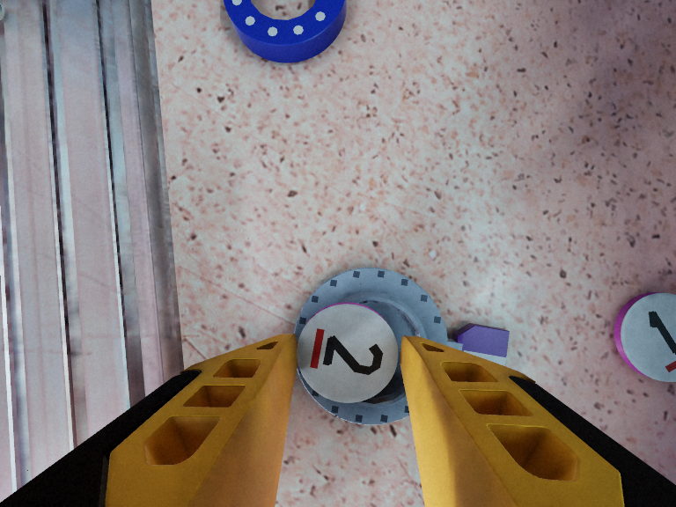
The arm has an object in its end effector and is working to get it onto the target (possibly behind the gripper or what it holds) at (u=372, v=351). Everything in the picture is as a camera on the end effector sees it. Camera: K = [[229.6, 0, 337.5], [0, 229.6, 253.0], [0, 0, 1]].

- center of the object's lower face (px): (347, 350)
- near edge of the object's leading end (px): (337, 302)
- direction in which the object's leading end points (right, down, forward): [0.03, -0.05, 1.00]
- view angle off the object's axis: 26 deg
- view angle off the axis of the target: 21 deg
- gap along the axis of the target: 5 mm
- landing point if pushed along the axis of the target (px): (346, 345)

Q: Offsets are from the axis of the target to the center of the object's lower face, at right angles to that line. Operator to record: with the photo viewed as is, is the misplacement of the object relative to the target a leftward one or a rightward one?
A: Leftward

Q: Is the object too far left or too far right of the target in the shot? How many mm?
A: Left, 10 mm

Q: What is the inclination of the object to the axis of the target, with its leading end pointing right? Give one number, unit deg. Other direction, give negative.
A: +2

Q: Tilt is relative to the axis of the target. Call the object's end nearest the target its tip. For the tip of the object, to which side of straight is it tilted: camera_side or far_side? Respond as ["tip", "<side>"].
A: ["tip", "camera_side"]

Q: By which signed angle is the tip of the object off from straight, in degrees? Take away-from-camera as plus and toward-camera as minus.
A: -6°

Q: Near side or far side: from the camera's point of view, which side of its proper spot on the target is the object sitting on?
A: Near side
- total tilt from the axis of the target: 6 deg
